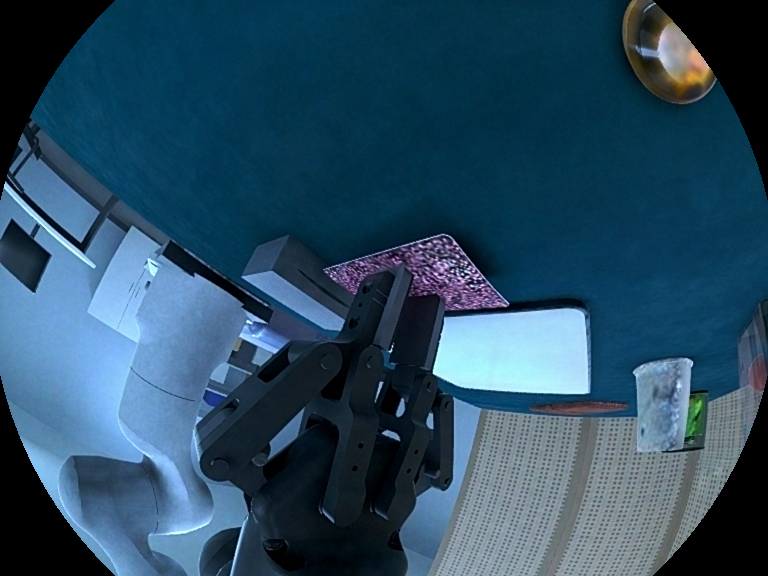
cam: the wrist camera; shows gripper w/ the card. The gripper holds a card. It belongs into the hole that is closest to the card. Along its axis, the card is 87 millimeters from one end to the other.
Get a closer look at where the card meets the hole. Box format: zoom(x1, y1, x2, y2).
zoom(260, 140, 610, 490)
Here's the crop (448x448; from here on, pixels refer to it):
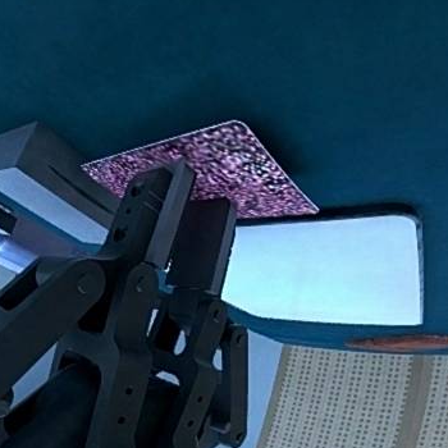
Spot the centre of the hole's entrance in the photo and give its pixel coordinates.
[88, 197]
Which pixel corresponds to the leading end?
[124, 197]
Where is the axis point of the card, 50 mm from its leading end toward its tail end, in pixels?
[201, 187]
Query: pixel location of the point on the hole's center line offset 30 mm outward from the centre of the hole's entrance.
[132, 195]
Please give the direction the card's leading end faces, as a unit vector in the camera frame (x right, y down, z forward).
[-0.66, 0.10, 0.74]
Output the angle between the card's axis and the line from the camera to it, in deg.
36.1°
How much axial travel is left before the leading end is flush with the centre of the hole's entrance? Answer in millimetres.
17.9 mm
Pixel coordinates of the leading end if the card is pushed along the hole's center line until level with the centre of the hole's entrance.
[99, 198]
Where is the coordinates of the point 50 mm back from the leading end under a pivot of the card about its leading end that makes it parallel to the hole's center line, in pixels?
[215, 194]
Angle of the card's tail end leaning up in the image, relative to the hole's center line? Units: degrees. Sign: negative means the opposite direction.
3.3
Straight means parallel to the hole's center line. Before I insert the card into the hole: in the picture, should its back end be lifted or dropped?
Dropped
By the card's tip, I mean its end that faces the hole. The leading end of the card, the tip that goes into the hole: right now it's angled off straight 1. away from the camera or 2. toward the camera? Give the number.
1
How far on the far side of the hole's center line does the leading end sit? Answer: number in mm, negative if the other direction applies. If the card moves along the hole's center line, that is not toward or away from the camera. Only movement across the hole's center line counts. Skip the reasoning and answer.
7.9
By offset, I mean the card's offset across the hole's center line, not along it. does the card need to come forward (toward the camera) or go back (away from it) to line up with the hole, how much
forward, 7.9 mm
